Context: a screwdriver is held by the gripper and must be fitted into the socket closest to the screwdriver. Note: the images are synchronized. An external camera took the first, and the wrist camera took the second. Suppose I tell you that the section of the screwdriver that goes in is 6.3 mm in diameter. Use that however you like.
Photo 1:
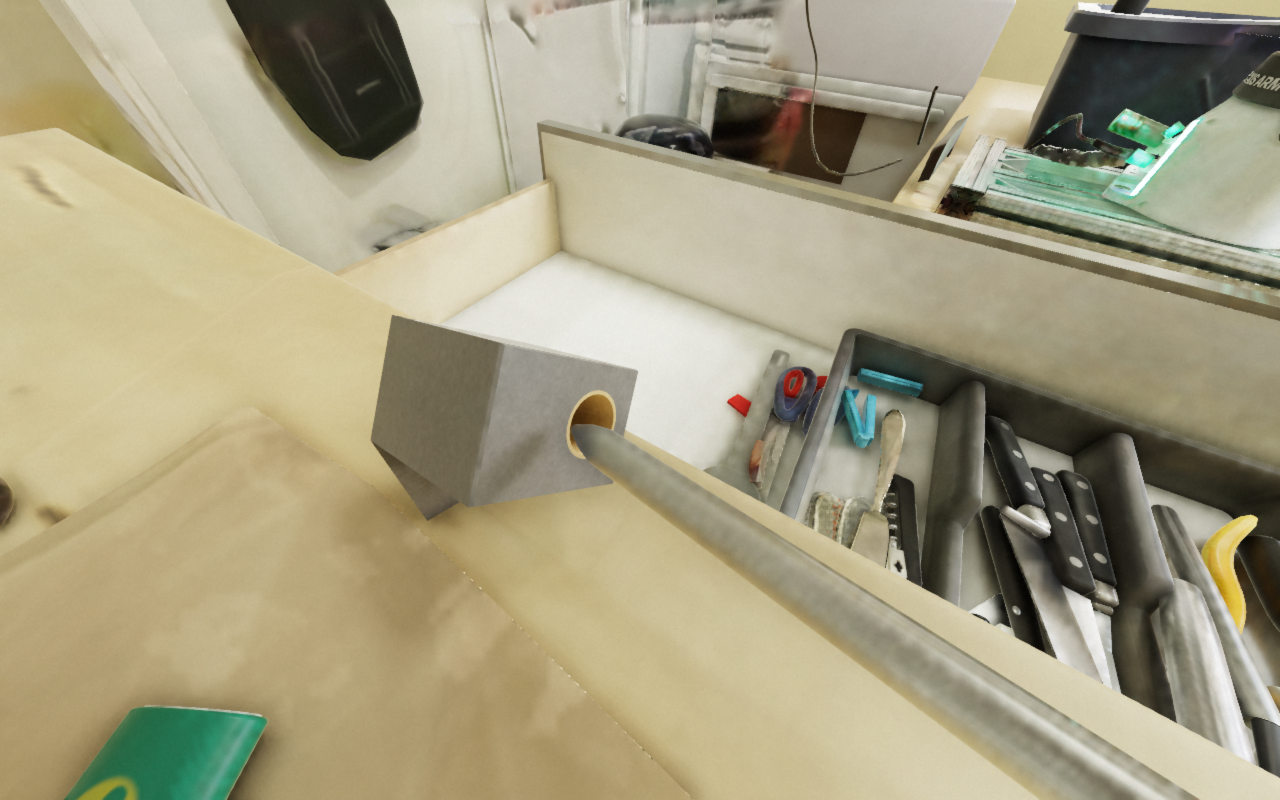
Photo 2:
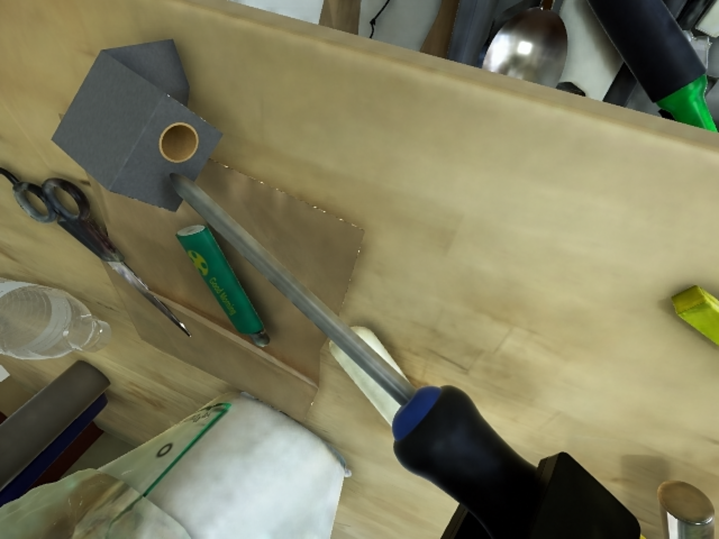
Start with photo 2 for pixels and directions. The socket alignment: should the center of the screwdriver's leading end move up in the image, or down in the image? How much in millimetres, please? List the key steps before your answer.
Leading end at (171, 174), socket at (179, 143)
Gap along the axis ≈ 4.7 mm
Pushed straight in, it lands at (162, 167)
Its miss has a component of 29.6 px down in the image
Scale that way ≈ 3.03 px/mm
Offset = 29.6 / 3.03 = 9.8 mm
So: 9.8 mm up
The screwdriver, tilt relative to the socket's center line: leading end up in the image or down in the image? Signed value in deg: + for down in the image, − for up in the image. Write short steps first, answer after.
Leading end at (171, 174)
50 mm back along its center line: (276, 274)
If it were straight, that would be at (277, 257)
The difference has a component of 15.7 px down in the image
At about 3.46 px/mm, that's 15.7 / 3.46 = 4.5 mm
Its back end leans asin(4.5 / 50) = 5° that way, so its leading end points up in the image
So: -5
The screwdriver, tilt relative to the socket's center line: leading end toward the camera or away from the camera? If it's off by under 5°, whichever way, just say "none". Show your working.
If it were straight, the screwdriver would be seen about 41° from end-on
It's seen about 50° from end-on
Its back end leans 50 - 41 = 9° away from the camera, so its leading end points toward the camera
So: Toward
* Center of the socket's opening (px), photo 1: (592, 424)
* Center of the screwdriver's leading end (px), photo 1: (574, 428)
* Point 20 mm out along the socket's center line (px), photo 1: (679, 456)
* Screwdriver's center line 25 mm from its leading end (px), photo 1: (686, 503)
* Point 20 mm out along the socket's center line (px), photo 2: (218, 171)
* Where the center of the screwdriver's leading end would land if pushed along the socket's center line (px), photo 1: (555, 421)
